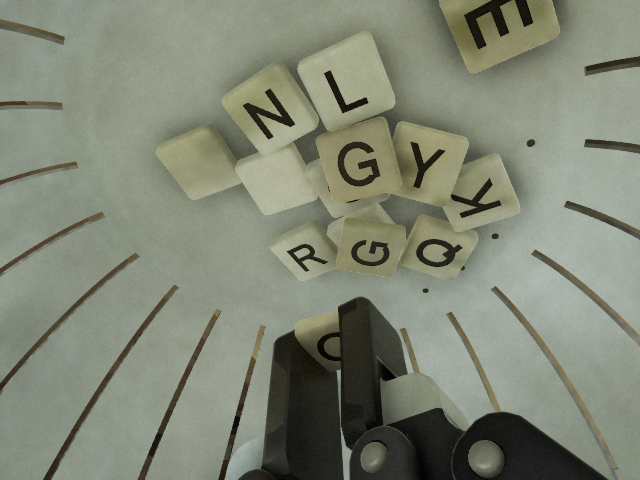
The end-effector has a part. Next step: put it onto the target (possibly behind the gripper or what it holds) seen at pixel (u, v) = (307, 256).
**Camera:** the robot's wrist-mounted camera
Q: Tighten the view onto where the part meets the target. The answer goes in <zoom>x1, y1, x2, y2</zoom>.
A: <zoom>230, 140, 480, 390</zoom>
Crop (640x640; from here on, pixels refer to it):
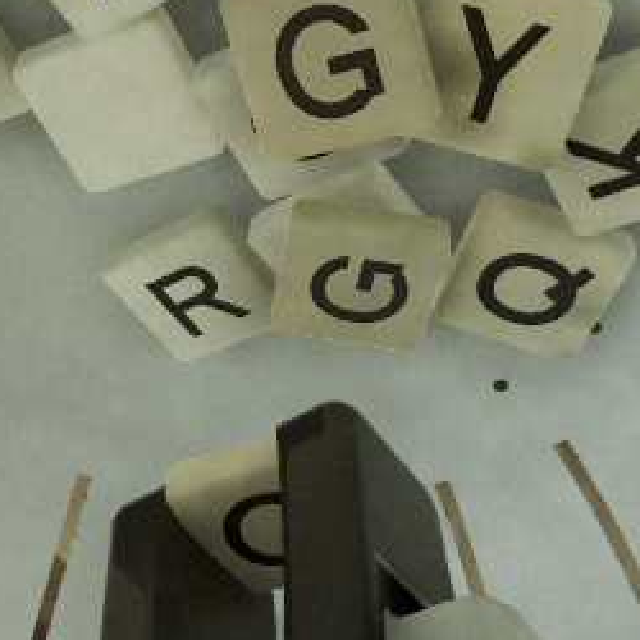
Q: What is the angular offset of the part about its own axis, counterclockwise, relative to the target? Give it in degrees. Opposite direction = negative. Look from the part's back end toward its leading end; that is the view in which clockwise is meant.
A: -12
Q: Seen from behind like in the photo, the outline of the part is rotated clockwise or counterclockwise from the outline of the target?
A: clockwise
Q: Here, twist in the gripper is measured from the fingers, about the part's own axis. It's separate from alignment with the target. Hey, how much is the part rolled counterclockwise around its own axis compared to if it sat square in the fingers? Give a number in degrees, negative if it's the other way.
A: -13
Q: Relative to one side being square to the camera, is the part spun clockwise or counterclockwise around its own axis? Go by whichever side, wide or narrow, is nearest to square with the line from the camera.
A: counterclockwise
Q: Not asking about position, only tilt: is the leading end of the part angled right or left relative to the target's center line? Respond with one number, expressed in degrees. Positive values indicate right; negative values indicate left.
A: -5
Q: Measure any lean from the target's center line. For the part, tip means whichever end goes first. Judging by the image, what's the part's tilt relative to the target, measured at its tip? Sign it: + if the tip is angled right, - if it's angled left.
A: -5°
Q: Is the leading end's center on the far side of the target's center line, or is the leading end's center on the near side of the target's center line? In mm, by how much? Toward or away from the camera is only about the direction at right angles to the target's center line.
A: 0 mm
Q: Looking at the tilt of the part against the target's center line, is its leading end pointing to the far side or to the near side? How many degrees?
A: 7 deg to the far side
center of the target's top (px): [197, 299]
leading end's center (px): [276, 498]
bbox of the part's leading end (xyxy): [162, 415, 384, 571]
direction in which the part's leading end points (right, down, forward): [0.00, -0.57, 0.82]
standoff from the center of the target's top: 29 mm
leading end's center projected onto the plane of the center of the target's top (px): [293, 314]
